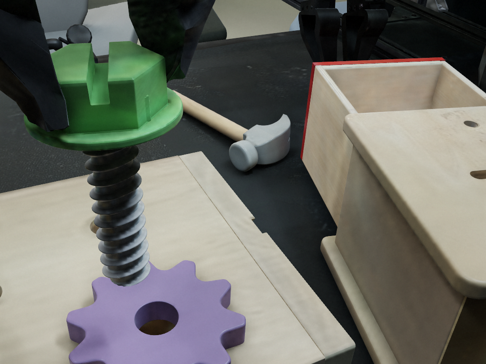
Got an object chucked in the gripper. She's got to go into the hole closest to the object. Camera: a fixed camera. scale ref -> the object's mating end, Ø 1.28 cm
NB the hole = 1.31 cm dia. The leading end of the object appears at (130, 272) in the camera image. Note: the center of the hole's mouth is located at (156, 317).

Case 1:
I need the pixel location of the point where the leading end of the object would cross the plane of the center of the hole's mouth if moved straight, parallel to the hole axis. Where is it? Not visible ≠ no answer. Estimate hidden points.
(135, 332)

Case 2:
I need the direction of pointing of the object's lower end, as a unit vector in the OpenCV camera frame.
[-0.01, 0.85, 0.53]

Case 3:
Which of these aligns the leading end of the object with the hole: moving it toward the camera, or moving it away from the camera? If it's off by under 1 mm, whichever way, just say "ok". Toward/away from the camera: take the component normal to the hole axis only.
Away

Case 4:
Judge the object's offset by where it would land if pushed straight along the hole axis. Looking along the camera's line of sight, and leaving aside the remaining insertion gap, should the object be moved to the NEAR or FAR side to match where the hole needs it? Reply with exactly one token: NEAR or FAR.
FAR

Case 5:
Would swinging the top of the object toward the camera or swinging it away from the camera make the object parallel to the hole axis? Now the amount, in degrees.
Toward, 3°

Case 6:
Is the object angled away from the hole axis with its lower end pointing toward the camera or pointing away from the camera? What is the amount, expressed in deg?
Toward, 3°

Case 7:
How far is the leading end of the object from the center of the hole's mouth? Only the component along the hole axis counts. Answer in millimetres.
24 mm

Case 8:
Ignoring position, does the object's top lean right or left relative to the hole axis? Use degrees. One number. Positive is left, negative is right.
1

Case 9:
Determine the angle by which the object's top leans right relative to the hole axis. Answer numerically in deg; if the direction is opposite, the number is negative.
-1

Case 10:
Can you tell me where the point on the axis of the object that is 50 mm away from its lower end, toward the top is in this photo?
(107, 100)
